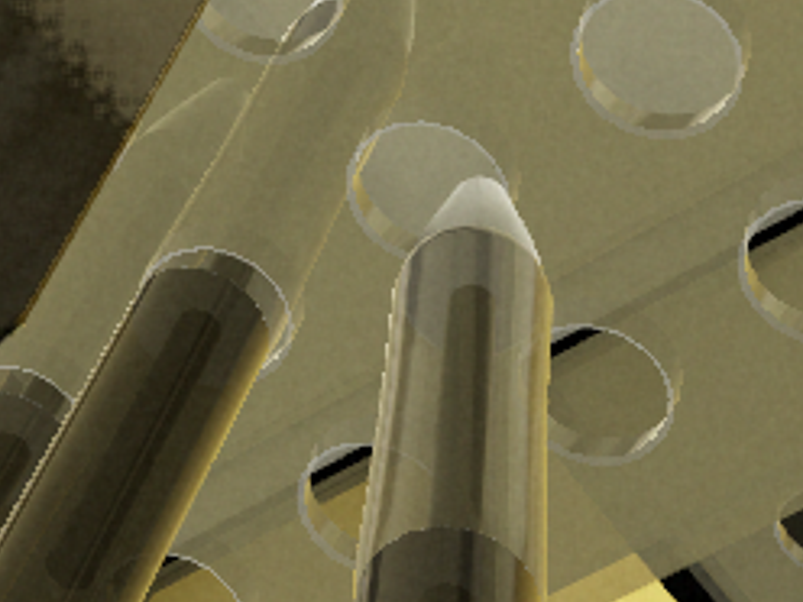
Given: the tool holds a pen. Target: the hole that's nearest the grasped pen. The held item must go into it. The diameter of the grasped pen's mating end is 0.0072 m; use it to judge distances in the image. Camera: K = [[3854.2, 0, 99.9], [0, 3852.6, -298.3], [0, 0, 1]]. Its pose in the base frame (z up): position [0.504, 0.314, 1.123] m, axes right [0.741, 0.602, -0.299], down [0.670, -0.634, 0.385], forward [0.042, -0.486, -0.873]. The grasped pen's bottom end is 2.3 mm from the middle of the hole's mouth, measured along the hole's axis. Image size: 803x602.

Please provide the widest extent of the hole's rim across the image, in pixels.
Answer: 154 px
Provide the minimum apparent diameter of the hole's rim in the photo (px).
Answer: 128 px
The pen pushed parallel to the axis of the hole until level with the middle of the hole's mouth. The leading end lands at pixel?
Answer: (487, 178)
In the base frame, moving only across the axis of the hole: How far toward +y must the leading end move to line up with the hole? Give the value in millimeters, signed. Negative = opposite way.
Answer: -4.2
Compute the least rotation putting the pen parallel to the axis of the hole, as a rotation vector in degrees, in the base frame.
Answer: [11, -4, 0]
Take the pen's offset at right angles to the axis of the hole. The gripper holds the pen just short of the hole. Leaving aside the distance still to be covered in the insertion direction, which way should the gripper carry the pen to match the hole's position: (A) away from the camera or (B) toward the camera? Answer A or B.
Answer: A
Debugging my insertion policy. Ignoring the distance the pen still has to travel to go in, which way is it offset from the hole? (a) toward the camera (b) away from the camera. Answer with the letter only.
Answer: a
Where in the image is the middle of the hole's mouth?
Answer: (427, 193)
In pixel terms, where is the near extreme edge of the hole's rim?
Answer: (454, 133)
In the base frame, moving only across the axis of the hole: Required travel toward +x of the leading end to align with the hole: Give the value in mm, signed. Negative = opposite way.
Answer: -2.0
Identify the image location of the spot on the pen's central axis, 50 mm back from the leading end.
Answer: (451, 564)
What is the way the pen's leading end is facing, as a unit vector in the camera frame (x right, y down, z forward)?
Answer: [0.13, -0.31, 0.94]
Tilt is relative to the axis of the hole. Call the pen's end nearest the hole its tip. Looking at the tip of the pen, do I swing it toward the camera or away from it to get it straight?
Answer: Toward
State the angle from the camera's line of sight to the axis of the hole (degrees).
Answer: 33 degrees
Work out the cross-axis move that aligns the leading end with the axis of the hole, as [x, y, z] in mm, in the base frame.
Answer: [-2.0, -4.2, 0.0]
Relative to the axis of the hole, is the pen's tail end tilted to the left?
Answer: No
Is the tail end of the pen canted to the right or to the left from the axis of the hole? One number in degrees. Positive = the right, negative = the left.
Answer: 8
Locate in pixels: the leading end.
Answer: (480, 195)
